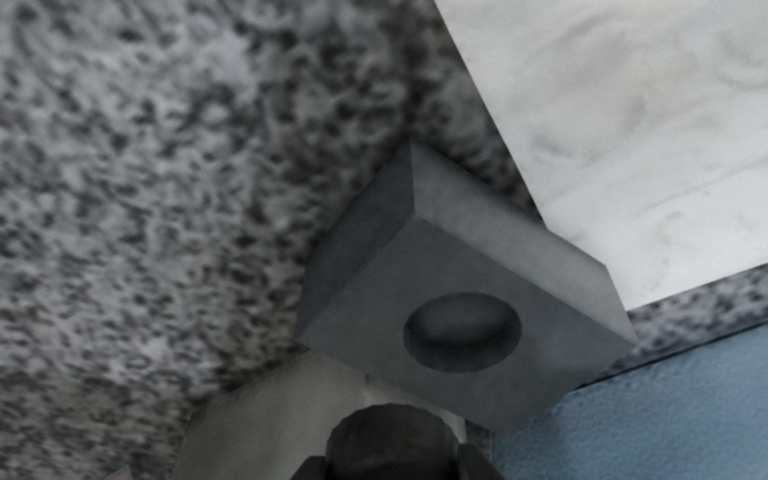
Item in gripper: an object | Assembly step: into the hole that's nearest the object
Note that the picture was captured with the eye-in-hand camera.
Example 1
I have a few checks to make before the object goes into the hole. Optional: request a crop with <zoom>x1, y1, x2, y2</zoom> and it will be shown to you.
<zoom>170, 20, 630, 480</zoom>
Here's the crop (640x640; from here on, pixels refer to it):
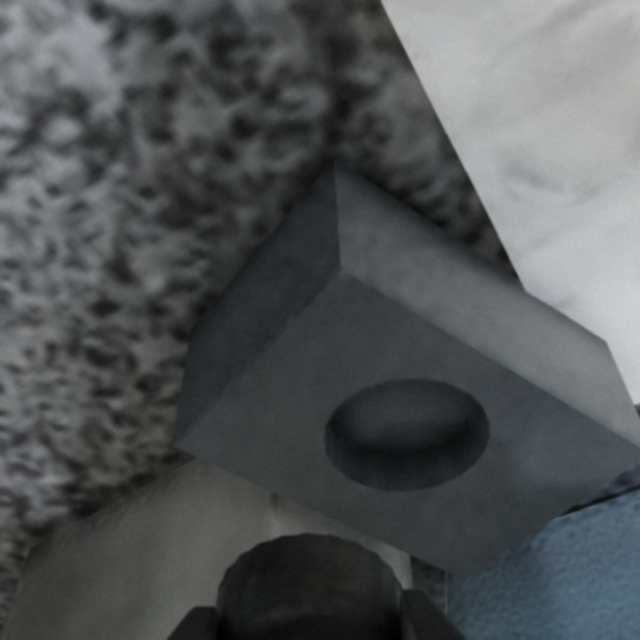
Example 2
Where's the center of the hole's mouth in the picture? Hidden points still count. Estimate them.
(406, 438)
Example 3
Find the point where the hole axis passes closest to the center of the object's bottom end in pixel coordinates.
(427, 599)
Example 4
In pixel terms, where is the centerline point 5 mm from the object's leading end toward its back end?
(310, 628)
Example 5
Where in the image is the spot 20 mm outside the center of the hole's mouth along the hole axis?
(419, 540)
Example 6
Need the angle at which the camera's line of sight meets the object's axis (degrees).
48
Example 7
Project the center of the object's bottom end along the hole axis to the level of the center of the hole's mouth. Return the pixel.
(308, 437)
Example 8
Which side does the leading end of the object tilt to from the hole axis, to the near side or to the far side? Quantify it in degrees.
10° to the far side
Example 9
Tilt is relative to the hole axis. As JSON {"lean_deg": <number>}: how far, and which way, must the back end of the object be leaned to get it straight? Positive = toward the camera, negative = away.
{"lean_deg": -10}
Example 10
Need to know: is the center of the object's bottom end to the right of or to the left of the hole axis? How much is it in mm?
16.2 mm left
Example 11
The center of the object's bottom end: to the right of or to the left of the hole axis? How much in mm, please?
16.2 mm left
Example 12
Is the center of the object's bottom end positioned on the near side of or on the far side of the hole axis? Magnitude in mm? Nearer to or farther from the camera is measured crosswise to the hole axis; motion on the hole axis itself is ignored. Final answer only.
1.7 mm to the near side
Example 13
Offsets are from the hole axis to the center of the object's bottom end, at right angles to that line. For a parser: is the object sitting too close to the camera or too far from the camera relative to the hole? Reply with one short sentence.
It is too close to the camera.
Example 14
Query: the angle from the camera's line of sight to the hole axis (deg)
48
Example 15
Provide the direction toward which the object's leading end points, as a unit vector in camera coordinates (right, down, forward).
[0.01, -0.48, 0.88]
